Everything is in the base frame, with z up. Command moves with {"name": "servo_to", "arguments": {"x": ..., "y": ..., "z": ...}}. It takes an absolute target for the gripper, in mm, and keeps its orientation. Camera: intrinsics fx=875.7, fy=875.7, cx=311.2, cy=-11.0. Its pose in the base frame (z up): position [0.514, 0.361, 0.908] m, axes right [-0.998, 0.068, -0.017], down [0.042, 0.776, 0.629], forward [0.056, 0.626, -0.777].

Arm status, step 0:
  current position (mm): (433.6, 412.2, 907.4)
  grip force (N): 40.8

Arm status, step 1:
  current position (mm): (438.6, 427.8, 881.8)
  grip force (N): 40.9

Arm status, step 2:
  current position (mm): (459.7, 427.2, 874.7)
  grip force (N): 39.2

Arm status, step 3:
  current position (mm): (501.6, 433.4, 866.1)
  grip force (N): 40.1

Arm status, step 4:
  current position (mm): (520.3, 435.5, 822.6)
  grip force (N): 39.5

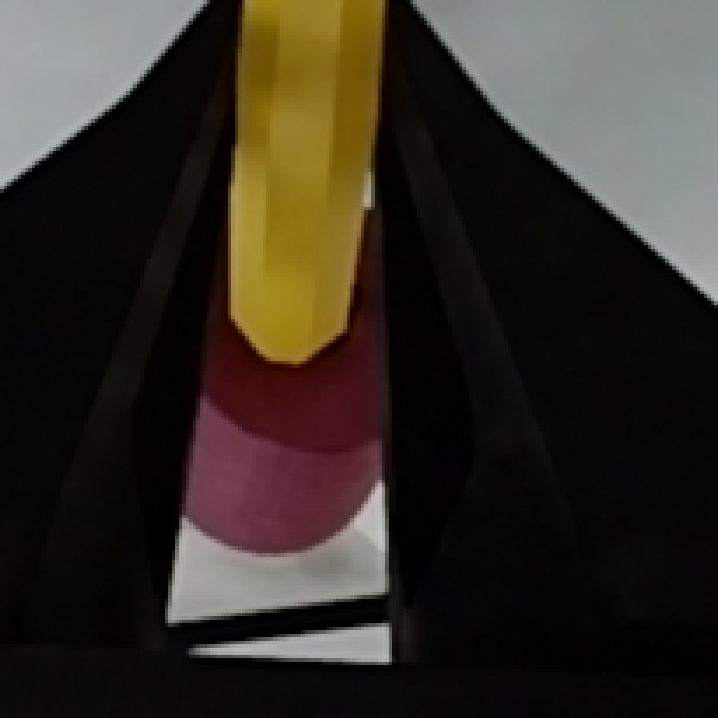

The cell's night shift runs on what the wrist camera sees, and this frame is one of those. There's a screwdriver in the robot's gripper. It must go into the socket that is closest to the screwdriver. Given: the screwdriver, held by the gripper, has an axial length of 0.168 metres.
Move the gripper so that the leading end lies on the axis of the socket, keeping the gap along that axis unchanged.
{"name": "servo_to", "arguments": {"x": 516.4, "y": 436.6, "z": 815.8}}
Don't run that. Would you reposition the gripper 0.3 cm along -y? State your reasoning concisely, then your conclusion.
Now at (520.3, 435.5, 822.6)
Move by (0.0, -3.0, 0.0)
x: 520.3 + 0.0 = 520.3
y: 435.5 - 3.0 = 432.5
z: 822.6 + 0.0 = 822.6
=> {"name": "servo_to", "arguments": {"x": 520.3, "y": 432.5, "z": 822.6}}
